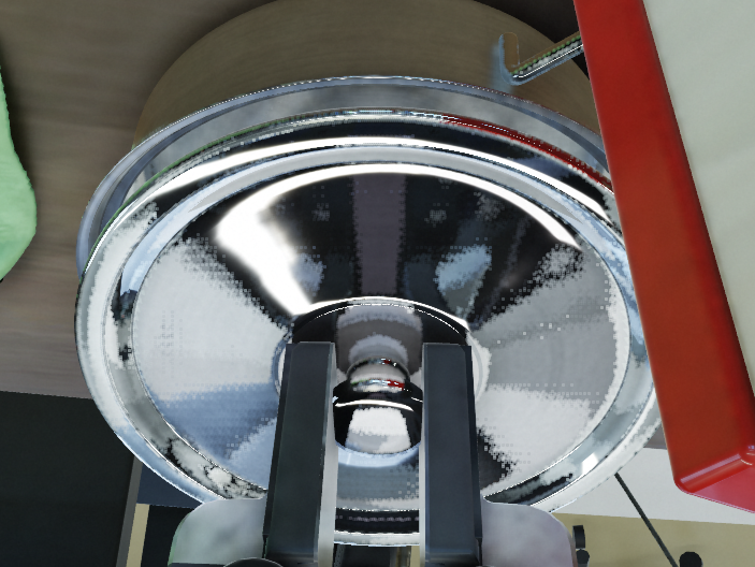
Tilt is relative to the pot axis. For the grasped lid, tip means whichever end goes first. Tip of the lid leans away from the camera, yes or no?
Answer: Yes

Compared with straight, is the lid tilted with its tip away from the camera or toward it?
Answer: It's tilted with its tip away from the camera.

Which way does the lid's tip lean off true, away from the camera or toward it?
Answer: Away

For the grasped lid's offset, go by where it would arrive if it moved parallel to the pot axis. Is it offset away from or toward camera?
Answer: Away

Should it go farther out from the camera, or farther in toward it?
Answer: Farther in toward the camera, 1.8 mm.

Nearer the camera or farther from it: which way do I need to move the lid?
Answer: Nearer the camera.

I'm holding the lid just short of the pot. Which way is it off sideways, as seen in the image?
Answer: Right.

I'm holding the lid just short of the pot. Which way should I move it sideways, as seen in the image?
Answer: Left.

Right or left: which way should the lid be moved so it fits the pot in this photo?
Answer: left
